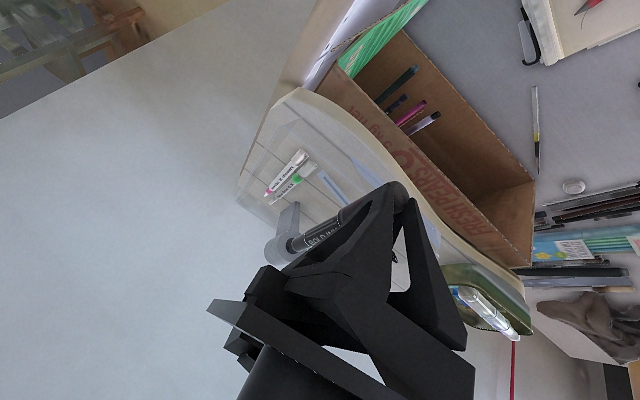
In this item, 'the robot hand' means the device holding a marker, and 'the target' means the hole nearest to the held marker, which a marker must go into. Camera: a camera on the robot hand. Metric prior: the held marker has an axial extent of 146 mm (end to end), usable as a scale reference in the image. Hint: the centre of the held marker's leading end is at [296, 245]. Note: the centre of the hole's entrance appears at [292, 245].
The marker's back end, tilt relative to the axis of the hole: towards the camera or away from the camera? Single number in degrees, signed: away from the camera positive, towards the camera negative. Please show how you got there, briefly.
If it were straight, the marker would be seen about 24° from end-on
It's seen about 28° from end-on
Its back end leans 28 - 24 = 4° away from the camera, so its leading end points towards the camera
So: 4

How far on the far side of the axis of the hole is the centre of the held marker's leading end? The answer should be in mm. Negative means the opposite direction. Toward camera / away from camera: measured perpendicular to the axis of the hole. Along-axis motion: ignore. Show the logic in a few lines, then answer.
Leading end at [296, 245], hole at [292, 245]
Gap along the axis ≈ 16.2 mm
Pushed straight in, it lands at [290, 247]
Its miss has a component of 2.6 px towards the camera
Scale that way ≈ 0.83 px/mm
Offset = 2.6 / 0.83 = 3.1 mm
So: -3.1

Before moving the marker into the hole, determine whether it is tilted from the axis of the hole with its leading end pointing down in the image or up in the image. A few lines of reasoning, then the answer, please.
Leading end at [296, 245]
50 mm back along its center line: [319, 233]
If it were straight, that would be at [317, 237]
The difference has a component of 3.1 px up in the image
At about 1.12 px/mm, that's 3.1 / 1.12 = 2.8 mm
Its back end leans asin(2.8 / 50) = 3° that way, so its leading end points down in the image
So: down
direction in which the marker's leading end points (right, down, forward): [-0.51, 0.36, 0.79]
